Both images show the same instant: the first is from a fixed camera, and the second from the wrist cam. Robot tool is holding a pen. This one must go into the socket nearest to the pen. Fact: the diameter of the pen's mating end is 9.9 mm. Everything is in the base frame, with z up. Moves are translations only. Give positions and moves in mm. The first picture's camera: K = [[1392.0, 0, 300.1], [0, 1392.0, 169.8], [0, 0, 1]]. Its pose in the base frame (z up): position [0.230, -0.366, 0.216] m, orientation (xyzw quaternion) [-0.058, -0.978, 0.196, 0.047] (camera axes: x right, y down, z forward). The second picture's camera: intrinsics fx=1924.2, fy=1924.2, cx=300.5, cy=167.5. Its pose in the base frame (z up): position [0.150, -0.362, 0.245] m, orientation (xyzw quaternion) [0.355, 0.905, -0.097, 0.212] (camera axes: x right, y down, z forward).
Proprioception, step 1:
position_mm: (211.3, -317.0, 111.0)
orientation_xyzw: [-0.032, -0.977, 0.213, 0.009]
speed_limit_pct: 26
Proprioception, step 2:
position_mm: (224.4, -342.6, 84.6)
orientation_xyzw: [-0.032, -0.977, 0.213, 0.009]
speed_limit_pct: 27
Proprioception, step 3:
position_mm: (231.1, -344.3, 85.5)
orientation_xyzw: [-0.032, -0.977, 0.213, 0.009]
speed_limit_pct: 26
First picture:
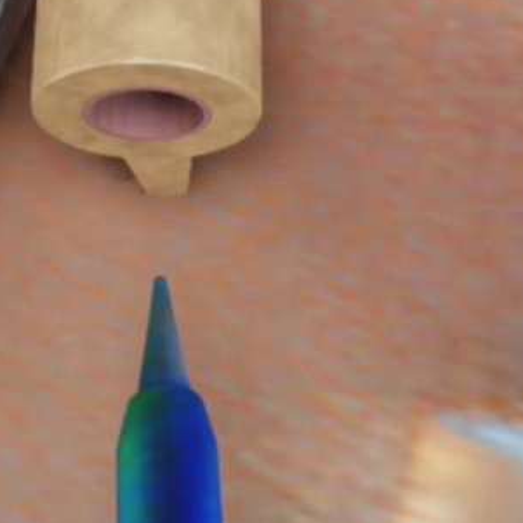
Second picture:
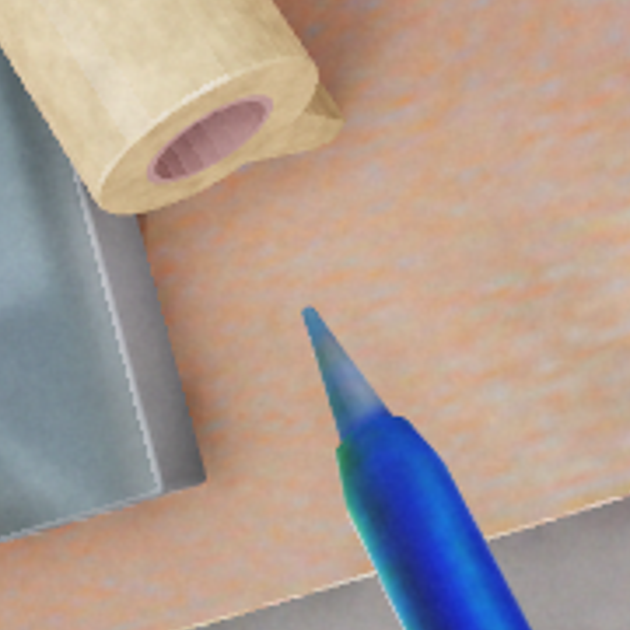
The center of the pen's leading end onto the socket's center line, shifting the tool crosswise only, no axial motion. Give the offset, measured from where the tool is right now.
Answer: (2.4, -0.3, -8.3)

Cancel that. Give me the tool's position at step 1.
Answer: (211.3, -317.0, 111.0)

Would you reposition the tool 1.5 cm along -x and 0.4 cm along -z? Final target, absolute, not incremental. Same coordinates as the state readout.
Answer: (216.1, -344.3, 81.5)
